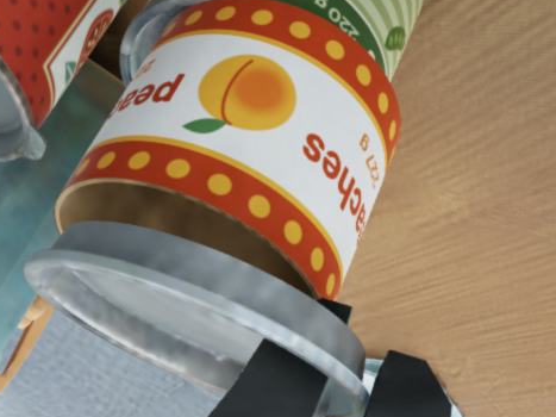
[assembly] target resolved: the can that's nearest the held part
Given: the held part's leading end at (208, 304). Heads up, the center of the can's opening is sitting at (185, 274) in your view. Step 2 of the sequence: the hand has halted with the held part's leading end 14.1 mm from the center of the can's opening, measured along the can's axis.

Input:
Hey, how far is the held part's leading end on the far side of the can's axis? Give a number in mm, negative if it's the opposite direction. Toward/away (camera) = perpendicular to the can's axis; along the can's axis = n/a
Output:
-23.7
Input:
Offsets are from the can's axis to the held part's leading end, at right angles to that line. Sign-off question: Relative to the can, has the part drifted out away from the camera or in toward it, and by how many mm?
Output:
In toward the camera, 23.7 mm
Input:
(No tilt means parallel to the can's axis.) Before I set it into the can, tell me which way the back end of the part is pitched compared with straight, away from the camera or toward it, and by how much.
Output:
Away from the camera by 8.3°
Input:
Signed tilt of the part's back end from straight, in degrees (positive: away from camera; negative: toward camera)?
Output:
+8.3°
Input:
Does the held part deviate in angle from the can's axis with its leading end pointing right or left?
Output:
Left
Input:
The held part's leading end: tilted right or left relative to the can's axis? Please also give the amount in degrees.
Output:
Left, 3.0°
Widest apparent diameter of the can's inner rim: 285 px
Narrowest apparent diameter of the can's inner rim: 120 px
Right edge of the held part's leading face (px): (357, 369)
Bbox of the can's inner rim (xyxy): [59, 181, 319, 349]
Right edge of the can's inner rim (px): (312, 338)
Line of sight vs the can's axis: 65.3°
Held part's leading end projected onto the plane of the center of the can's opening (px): (237, 244)
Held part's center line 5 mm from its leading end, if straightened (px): (198, 326)
